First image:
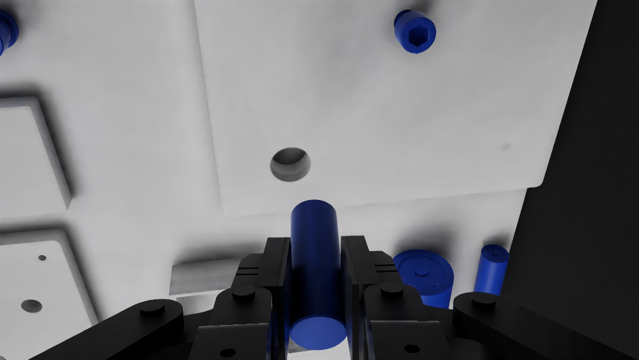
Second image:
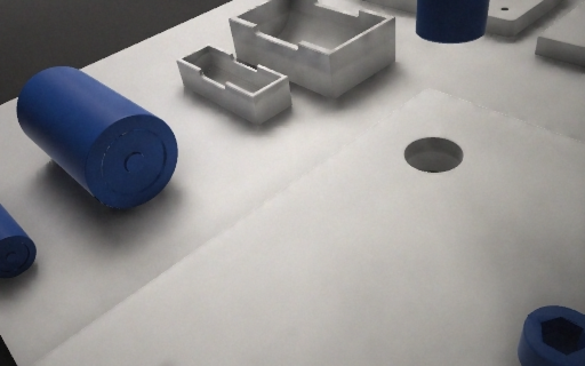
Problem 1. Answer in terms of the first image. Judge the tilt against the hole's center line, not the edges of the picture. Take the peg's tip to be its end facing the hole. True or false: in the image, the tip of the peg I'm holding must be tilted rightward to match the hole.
False
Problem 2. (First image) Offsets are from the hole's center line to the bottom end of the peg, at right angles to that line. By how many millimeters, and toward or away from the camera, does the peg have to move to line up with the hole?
5 mm away from the camera.
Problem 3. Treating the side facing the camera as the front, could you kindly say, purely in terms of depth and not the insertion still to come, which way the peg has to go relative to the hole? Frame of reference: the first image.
Toward the back
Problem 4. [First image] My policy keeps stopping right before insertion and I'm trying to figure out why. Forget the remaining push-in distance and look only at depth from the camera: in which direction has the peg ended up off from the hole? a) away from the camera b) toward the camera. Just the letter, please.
b
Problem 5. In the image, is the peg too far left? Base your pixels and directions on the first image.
No
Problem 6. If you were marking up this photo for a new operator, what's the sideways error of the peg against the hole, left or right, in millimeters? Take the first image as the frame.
Right, 5 mm
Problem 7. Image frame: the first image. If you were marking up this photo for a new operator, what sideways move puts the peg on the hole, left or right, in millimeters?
Left, 5 mm
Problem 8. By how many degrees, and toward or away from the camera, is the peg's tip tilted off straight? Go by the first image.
1.7 degrees, toward the camera.
